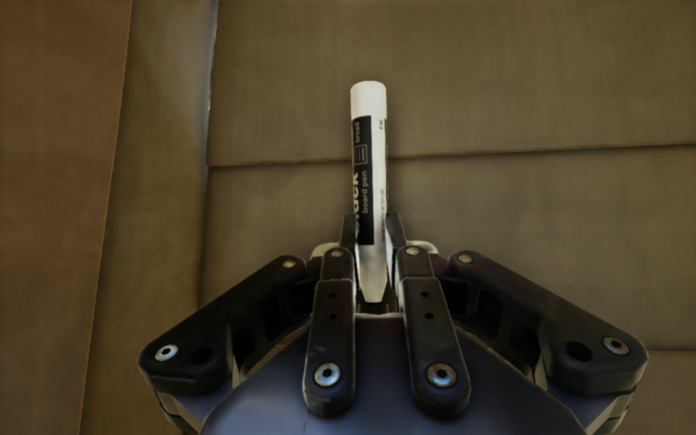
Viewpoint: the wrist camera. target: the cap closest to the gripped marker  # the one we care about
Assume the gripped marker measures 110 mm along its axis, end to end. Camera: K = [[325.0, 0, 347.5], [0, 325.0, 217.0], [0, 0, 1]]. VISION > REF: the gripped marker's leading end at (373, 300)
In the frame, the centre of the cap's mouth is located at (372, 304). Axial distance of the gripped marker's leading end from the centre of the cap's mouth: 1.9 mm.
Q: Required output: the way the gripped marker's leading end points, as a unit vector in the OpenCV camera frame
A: [0.02, 1.00, -0.05]

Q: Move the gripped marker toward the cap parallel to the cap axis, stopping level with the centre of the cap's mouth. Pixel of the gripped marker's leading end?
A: (373, 304)

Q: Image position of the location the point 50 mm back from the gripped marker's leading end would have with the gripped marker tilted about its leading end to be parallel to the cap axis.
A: (371, 204)

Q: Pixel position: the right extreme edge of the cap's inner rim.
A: (387, 304)

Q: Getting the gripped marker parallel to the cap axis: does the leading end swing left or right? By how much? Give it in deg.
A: 0°

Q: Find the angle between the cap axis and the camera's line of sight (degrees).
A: 85°

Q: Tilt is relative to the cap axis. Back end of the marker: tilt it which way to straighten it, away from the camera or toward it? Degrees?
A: Away from the camera, 8°

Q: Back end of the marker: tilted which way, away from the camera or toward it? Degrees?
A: Toward the camera, 8°

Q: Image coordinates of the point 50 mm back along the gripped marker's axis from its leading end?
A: (370, 202)

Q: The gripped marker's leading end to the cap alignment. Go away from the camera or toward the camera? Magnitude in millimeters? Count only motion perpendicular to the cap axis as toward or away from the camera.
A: Can't tell exactly from this view: somewhere between 19.0 mm toward and 6.0 mm away. A closer look or another angle would help.

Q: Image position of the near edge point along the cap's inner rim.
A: (372, 305)
